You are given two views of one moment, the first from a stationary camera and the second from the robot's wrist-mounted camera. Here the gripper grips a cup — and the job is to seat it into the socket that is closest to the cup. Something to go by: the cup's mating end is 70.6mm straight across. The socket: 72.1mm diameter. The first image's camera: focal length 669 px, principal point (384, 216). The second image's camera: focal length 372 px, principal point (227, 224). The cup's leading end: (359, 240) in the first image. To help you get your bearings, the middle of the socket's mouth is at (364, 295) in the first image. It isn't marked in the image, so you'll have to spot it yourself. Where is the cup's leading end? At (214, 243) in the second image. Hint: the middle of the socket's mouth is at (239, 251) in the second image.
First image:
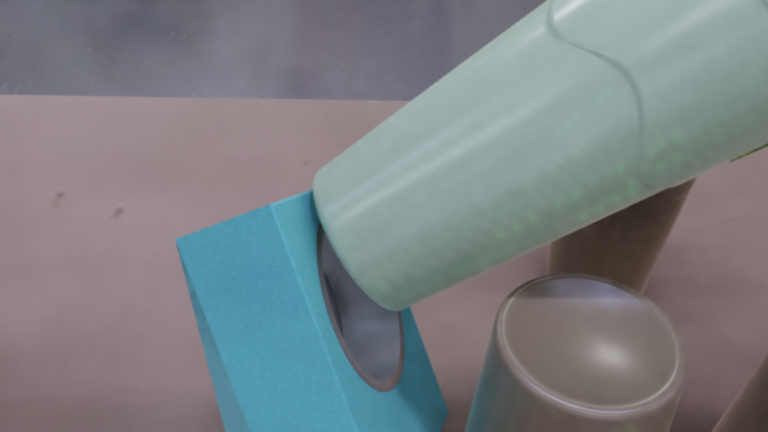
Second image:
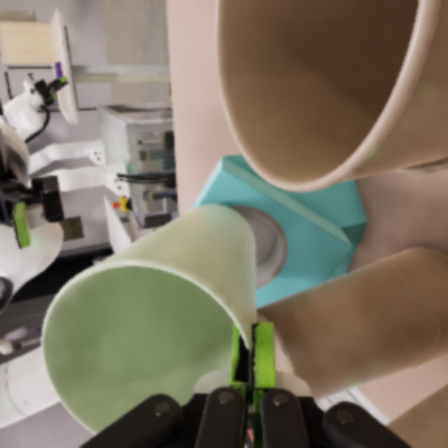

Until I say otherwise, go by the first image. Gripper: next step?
Tilt the cup's rear end 11° toward the bottom of the picture, pivoting on its leading end. Shift the cup 2.3 cm toward the bottom of the picture and 0.5 cm further from the camera. Then guide it straight in.
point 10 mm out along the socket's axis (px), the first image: (385, 288)
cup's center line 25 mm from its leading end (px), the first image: (409, 210)
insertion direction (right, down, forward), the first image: [-0.90, 0.31, 0.30]
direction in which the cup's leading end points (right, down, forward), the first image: [-0.83, 0.49, 0.27]
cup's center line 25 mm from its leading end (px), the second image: (208, 254)
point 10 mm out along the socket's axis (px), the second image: (239, 256)
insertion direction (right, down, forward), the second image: [0.00, -0.39, 0.92]
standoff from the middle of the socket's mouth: 0.7 cm
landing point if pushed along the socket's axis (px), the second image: (214, 240)
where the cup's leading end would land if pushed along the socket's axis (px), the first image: (344, 245)
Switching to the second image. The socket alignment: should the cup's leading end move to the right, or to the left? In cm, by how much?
2.1 cm right
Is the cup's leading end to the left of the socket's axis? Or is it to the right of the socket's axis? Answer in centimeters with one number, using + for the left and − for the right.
2.1
